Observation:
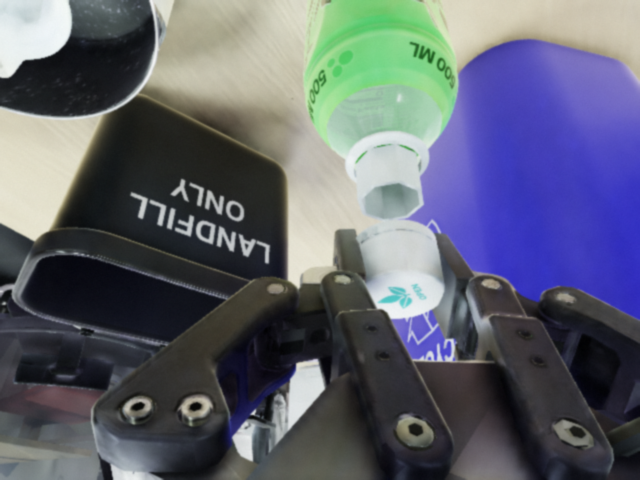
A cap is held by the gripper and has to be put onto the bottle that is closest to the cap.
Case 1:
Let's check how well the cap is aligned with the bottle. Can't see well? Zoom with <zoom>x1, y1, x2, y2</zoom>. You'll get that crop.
<zoom>300, 140, 530, 370</zoom>
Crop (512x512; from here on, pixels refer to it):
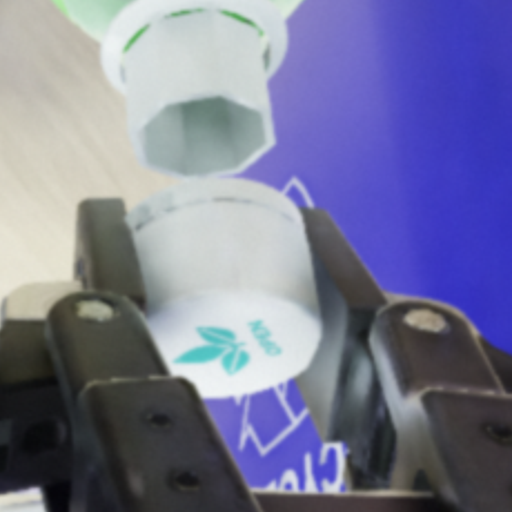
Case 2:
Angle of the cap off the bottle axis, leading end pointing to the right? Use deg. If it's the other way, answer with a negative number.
-1
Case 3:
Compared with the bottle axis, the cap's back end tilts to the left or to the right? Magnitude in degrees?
1° right
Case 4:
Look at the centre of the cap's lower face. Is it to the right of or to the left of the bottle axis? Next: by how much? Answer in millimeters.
1 mm left
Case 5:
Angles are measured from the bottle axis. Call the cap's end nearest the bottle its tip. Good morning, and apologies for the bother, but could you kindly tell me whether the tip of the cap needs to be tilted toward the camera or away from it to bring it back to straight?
Toward
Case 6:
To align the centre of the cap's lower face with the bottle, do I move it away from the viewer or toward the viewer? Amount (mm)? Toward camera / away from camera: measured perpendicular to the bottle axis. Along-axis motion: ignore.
4 mm toward
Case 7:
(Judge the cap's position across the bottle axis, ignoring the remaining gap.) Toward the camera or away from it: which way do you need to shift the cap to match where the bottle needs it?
Toward
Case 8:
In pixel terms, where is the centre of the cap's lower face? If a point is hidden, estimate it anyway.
[207, 237]
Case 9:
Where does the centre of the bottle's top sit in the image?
[202, 138]
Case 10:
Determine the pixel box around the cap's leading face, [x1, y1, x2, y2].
[114, 175, 302, 291]
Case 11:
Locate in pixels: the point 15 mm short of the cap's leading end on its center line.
[217, 317]
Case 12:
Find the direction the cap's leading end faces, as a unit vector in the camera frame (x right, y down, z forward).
[0.00, -0.78, 0.63]
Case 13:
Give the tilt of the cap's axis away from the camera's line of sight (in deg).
52
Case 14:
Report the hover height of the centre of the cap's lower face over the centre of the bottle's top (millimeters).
16
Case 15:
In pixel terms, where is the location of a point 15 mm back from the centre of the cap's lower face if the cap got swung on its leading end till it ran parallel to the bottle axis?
[215, 322]
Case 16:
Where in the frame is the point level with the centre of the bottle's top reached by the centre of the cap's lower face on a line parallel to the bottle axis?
[199, 154]
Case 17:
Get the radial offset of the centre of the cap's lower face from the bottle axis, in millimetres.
4
